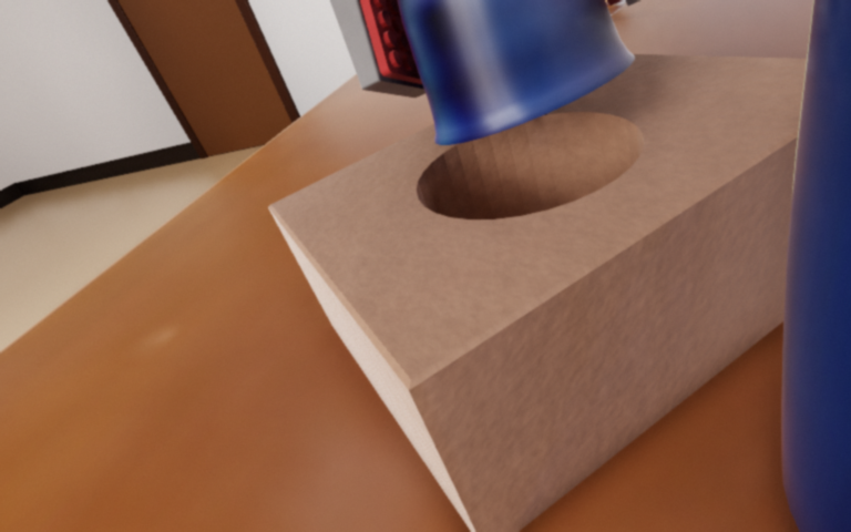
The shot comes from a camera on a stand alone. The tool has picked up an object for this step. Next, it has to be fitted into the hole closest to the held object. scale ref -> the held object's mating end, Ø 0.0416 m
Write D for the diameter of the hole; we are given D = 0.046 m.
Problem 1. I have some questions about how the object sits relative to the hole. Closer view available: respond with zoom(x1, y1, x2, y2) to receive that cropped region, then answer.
zoom(280, 0, 740, 460)
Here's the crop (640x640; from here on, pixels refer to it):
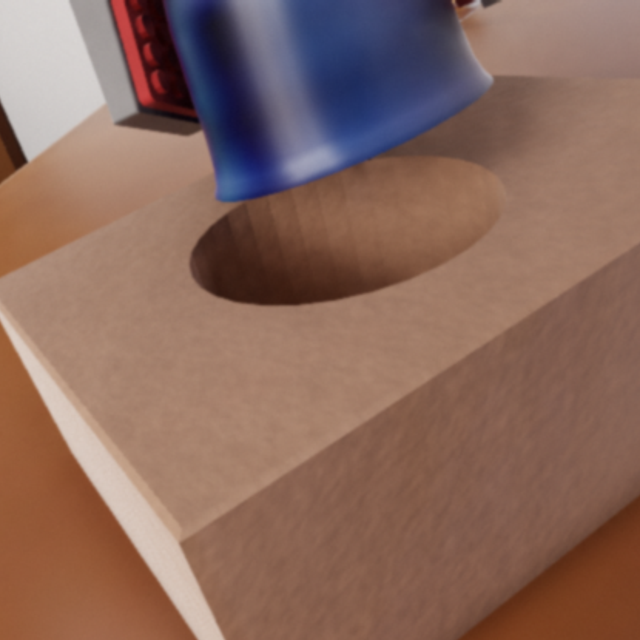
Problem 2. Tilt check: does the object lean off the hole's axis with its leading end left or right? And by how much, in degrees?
Right, 8 degrees
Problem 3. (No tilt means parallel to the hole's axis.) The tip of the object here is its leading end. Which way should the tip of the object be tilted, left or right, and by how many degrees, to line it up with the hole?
Left, 8 degrees
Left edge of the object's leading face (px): (215, 192)
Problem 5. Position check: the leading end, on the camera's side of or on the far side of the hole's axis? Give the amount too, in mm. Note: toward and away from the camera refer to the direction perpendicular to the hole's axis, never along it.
Far side, 6.5 mm
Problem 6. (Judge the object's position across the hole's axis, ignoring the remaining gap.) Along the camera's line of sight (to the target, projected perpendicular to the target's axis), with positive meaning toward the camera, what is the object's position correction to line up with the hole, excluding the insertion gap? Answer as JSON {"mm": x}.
{"mm": 6.5}
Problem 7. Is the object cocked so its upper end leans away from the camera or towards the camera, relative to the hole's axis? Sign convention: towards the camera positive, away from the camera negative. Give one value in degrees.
-8
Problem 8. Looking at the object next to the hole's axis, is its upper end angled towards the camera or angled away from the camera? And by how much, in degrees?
Away, 8 degrees
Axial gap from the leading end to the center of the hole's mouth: 9.8 mm
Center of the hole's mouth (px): (337, 221)
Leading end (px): (344, 137)
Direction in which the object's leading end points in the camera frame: [0.41, 0.83, 0.38]
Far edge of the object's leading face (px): (340, 116)
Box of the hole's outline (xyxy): [189, 156, 505, 305]
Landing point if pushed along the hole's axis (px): (356, 198)
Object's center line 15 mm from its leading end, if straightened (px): (323, 30)
